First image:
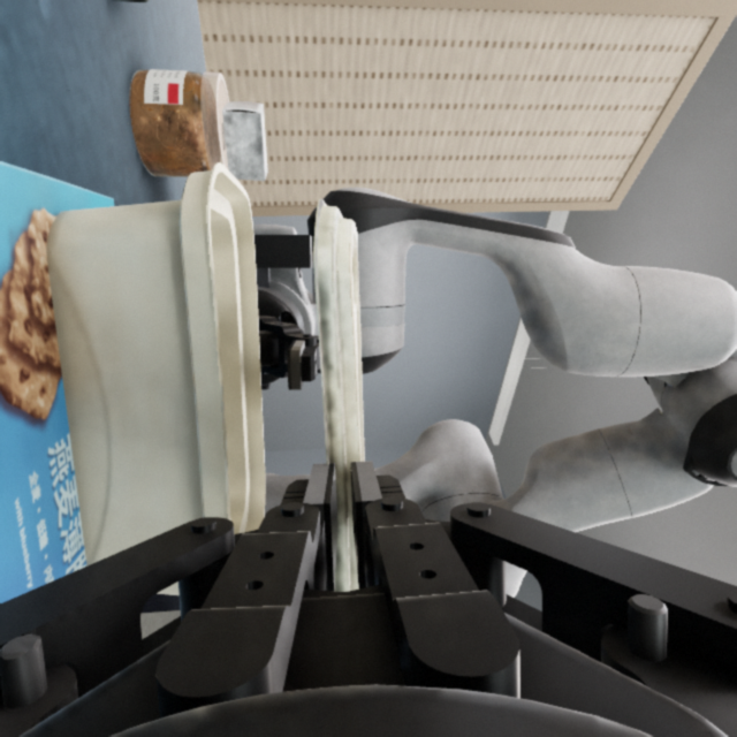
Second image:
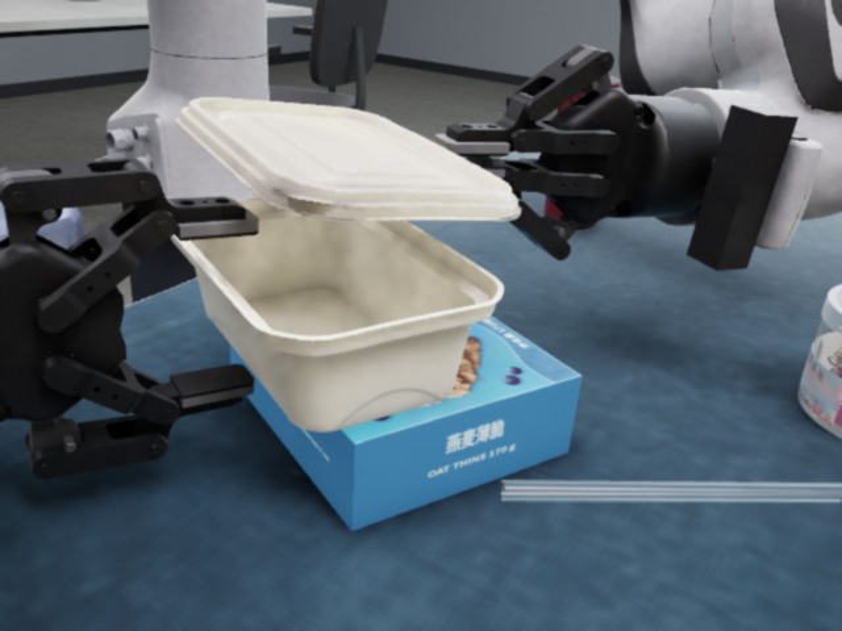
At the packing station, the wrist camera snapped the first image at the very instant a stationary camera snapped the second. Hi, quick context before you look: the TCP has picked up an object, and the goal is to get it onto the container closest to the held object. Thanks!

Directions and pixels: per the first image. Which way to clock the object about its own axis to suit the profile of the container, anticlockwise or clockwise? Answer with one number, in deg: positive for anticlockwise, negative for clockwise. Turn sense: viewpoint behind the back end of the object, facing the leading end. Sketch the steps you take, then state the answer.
Across its leading end, its midline runs from (327, 213) to (343, 624)
Matched to the container, that would run from (326, 212) to (344, 620)
So it's rolled about 2° clockwise
Answer: 2

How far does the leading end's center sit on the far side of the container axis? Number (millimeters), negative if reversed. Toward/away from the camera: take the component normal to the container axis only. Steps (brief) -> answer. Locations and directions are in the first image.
The first image: leading end at (336, 434), container at (247, 389)
The second image: leading end at (338, 162), container at (323, 248)
Let g be the gap along the axis, d the offset away from the first image's camera, and s the offset downward in the first image
s ≈ 21.0 mm
In the first image it looks 37.1 mm out along the axis: 0.99 g + 0.13 d - 0.01 s = 37.1
In the second image it looks 7.2 mm across the axis (right is positive): -0.99 d - 0.16 s = 7.2
Solving: g = 39.1 mm, d = -10.7 mm
Answer: -10.7

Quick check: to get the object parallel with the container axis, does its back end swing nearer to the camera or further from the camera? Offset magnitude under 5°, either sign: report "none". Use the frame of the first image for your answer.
Further
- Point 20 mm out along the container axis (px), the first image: (292, 388)
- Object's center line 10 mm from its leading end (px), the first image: (359, 434)
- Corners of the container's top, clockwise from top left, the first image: (206, 143), (253, 199), (267, 507), (238, 670)
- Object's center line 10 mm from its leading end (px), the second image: (340, 142)
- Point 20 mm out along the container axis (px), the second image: (323, 211)
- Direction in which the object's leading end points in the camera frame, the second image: [-0.17, 0.90, 0.40]
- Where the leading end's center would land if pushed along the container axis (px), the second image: (337, 233)
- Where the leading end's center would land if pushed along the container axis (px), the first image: (244, 438)

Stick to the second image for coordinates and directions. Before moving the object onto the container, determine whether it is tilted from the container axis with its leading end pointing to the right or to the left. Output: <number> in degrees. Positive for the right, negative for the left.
-6

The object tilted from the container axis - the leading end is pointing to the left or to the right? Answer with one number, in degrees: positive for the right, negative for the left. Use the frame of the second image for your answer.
-6

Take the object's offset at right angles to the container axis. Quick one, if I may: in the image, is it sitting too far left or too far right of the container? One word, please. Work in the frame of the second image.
right

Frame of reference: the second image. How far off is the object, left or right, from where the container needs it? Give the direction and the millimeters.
7.0 mm right
